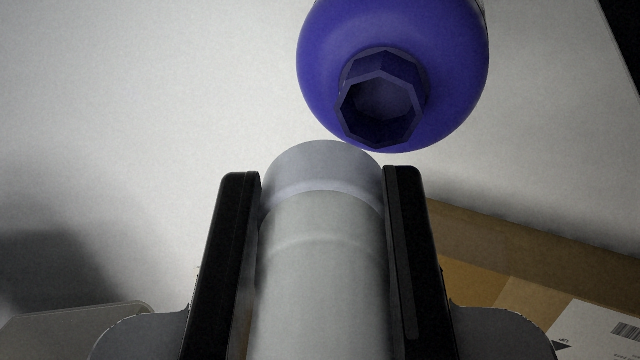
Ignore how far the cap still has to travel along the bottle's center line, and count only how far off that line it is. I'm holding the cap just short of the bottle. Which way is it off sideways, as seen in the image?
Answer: Left.

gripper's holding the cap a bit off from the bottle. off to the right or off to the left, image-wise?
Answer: to the left

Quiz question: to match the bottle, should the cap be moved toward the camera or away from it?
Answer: Toward it

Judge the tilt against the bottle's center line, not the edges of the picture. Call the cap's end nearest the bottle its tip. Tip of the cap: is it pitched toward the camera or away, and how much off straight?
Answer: Away, 6°

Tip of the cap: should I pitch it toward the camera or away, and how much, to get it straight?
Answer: Toward, 6°

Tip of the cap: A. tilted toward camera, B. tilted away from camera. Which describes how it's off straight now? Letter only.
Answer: B

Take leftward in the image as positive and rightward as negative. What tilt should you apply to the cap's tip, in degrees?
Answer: -10°

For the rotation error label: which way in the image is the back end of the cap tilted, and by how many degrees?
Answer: Right, 10°

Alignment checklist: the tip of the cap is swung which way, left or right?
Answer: left
